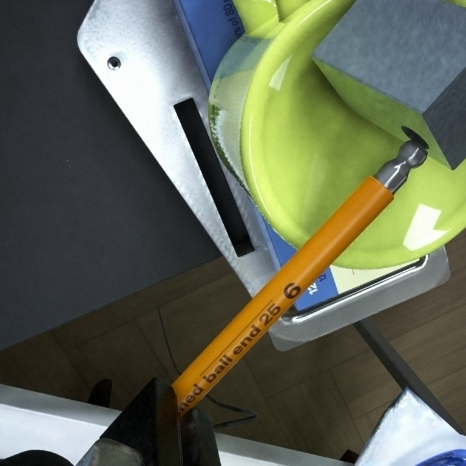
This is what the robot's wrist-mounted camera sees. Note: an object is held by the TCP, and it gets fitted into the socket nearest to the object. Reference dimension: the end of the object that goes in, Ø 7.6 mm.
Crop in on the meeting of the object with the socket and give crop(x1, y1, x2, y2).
crop(316, 90, 466, 240)
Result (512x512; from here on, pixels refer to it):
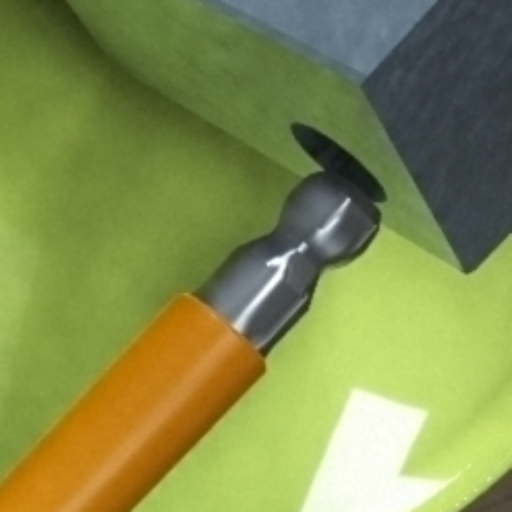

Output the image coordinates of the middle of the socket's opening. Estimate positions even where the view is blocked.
x=338, y=163

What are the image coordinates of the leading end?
x=354, y=193

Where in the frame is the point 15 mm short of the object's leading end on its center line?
x=187, y=367

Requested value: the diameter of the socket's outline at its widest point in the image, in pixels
121

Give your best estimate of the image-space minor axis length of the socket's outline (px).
29

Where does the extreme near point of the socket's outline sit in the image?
x=348, y=151

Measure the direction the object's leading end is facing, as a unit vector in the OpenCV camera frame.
[0.67, -0.73, -0.15]

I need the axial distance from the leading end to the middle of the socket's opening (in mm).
2.4

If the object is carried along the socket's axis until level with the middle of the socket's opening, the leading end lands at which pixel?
x=381, y=164

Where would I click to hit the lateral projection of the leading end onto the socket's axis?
x=312, y=190

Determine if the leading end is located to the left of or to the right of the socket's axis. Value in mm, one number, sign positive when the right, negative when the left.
2.1

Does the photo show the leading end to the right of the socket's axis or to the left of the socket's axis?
Right

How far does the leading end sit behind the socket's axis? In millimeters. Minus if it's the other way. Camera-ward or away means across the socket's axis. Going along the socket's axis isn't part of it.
-6.9
